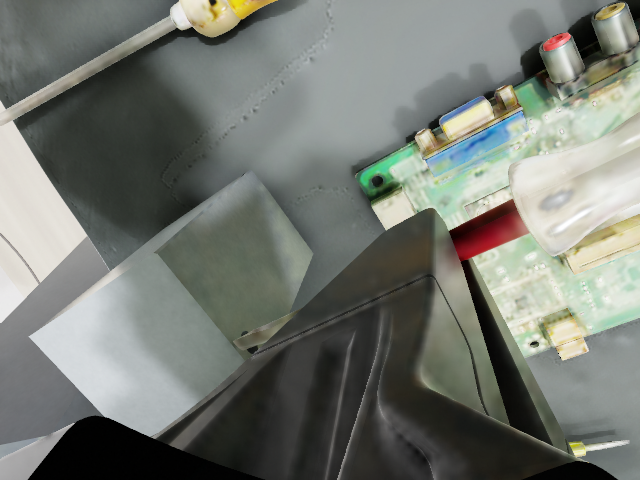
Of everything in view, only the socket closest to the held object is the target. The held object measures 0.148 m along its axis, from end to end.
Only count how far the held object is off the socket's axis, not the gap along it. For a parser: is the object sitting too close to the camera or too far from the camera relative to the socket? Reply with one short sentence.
It is too close to the camera.

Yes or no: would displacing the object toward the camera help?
No

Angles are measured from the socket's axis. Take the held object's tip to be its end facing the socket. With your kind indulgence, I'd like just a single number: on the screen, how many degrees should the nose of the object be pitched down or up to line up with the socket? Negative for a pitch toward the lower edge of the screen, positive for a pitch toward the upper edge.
-3°

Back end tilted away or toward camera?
toward

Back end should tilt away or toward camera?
away

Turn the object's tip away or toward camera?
toward
